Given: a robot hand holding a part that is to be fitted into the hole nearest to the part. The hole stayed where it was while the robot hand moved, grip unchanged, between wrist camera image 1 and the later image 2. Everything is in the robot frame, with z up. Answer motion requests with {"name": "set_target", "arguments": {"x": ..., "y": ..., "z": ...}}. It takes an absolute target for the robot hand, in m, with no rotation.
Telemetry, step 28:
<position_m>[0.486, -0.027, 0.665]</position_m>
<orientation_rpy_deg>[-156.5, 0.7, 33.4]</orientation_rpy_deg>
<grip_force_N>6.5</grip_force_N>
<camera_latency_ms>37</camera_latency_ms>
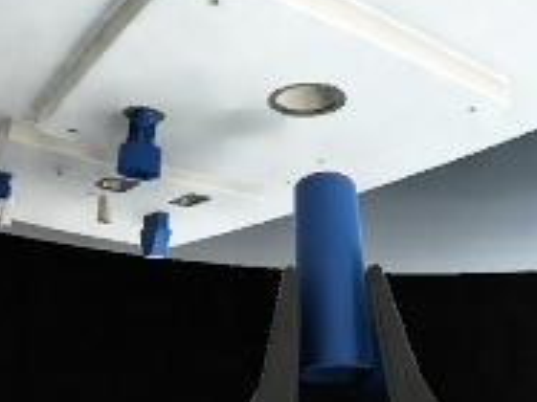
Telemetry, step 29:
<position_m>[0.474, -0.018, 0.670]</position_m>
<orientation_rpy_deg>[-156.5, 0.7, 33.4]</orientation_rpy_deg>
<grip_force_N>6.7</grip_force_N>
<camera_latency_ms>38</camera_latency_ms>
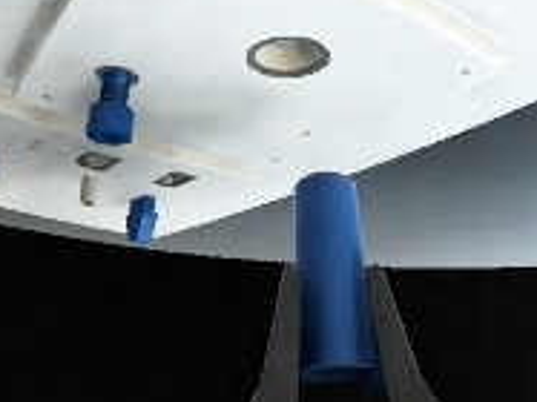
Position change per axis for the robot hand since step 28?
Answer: [-0.012, 0.009, 0.005]
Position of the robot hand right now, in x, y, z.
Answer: [0.474, -0.018, 0.670]
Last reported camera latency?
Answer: 38 ms
